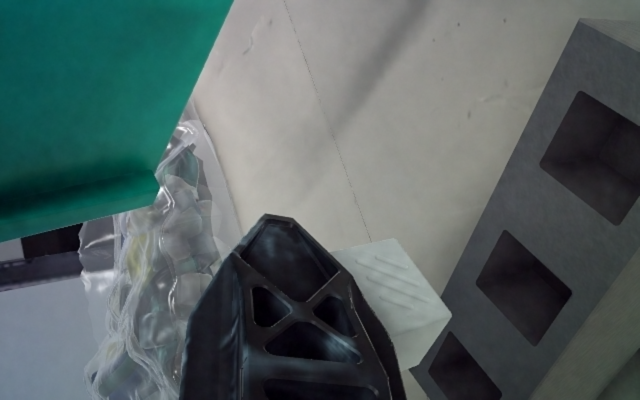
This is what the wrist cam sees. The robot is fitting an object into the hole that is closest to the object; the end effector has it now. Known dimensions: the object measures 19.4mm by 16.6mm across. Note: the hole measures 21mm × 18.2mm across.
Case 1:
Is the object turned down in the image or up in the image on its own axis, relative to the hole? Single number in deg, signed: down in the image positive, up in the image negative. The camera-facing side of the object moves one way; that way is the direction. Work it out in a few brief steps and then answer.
Across its leading end, its midline runs from (381, 263) to (436, 341)
Matched to the hole, that would run from (380, 267) to (438, 338)
So it's rolled about 6° down in the image
Final answer: +6
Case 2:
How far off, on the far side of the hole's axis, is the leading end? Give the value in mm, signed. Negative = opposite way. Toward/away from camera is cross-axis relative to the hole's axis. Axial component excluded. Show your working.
Leading end at (407, 300), hole at (519, 287)
Gap along the axis ≈ 33.9 mm
Pushed straight in, it lands at (524, 268)
Its miss has a component of 11.5 px toward the camera
Scale that way ≈ 3.41 px/mm
Offset = 11.5 / 3.41 = 3.4 mm
Final answer: -3.4
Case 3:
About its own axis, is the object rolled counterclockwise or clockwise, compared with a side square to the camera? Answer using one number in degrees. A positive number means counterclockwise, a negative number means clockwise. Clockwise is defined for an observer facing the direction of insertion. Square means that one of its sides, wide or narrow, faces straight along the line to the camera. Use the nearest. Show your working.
Across its leading end, its midline runs from (381, 263) to (436, 341)
Square to the camera, that would run from (392, 252) to (423, 350)
So it's rolled about 28° counterclockwise
Final answer: +28
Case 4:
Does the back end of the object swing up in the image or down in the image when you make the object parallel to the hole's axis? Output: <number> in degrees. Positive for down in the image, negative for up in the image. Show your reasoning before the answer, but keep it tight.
Leading end at (407, 300)
10 mm back along its center line: (366, 312)
If it were straight, that would be at (365, 312)
The difference has a component of 0.5 px down in the image
At about 5.52 px/mm, that's 0.5 / 5.52 = 0.1 mm
Its back end leans asin(0.1 / 10) = 1° that way, so its leading end points up in the image
Final answer: -1
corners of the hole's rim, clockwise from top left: (504, 228), (573, 292), (534, 348), (474, 283)
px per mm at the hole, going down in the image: 4.5
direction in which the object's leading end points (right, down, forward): [0.85, -0.13, 0.51]
